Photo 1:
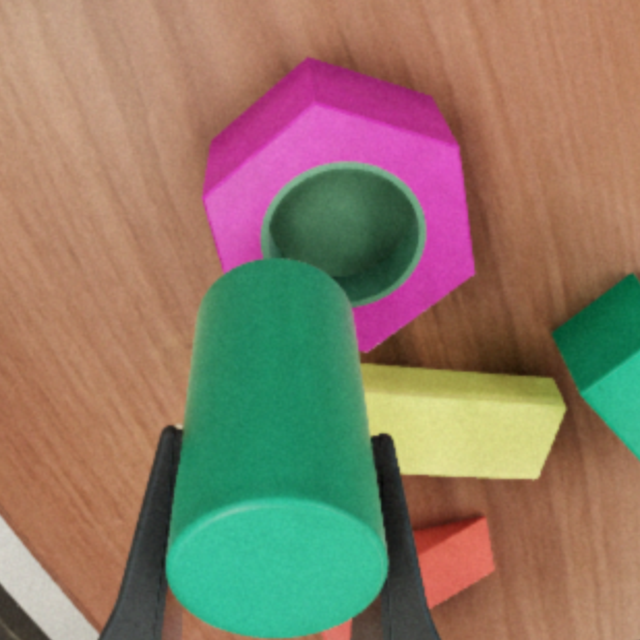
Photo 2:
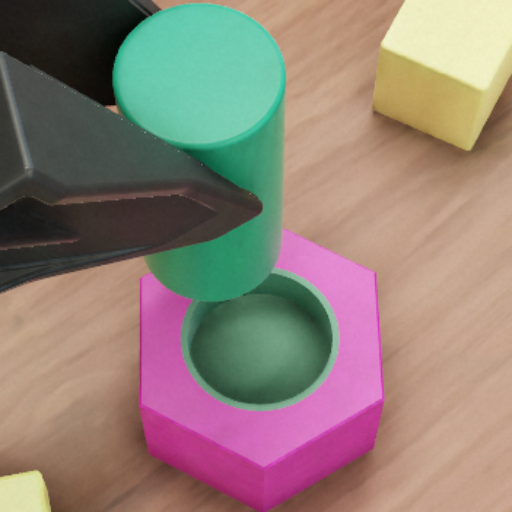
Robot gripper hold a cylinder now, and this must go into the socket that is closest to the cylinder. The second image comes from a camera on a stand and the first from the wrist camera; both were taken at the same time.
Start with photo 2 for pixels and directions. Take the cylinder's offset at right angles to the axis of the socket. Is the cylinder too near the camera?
No

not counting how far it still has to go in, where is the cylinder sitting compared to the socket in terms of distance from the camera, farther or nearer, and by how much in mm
farther, 12 mm

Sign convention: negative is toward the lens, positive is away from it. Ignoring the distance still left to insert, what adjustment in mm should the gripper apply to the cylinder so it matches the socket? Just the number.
-12

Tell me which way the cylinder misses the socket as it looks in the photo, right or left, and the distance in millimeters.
Left, 10 millimeters

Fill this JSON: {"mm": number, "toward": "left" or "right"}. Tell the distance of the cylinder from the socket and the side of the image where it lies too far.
{"mm": 10, "toward": "left"}
